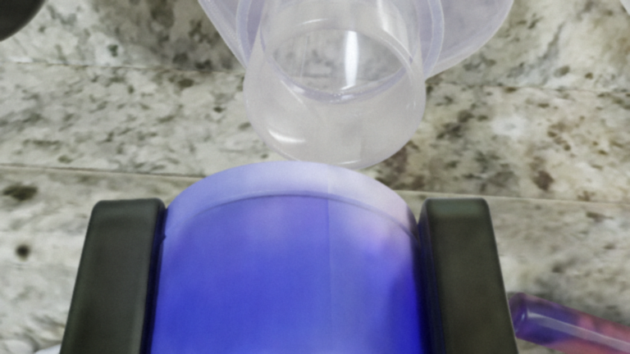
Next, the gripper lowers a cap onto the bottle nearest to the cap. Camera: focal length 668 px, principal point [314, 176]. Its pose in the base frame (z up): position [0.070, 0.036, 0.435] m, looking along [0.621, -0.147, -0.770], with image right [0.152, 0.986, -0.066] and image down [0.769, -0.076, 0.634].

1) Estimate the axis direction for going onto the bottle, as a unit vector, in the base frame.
[0.00, 0.00, -1.00]
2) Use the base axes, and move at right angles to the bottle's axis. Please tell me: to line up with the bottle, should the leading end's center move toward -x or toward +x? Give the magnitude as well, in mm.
6 mm -x
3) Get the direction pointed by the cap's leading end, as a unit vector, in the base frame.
[-0.21, -0.05, -0.98]
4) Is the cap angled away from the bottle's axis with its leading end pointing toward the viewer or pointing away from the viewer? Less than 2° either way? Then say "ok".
toward
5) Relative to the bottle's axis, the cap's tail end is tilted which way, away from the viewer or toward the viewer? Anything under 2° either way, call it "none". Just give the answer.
away
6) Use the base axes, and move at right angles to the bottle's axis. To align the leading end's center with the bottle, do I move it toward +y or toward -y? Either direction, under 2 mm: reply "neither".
+y
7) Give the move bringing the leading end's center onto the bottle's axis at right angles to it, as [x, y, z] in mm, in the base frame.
[-5.5, 5.1, 0.0]
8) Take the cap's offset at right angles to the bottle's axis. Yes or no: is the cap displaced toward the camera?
No
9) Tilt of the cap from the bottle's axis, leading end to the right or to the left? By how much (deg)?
6° left
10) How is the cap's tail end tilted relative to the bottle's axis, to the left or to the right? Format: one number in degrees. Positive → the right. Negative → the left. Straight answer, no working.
6
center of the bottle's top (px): [333, 100]
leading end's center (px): [289, 241]
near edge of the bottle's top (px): [344, 15]
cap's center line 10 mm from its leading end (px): [288, 317]
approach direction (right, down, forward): [0.07, -0.63, 0.77]
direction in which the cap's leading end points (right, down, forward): [-0.02, -0.78, 0.63]
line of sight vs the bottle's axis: 33°
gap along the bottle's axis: 22 mm
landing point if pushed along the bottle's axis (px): [303, 136]
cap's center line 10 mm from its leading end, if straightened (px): [280, 307]
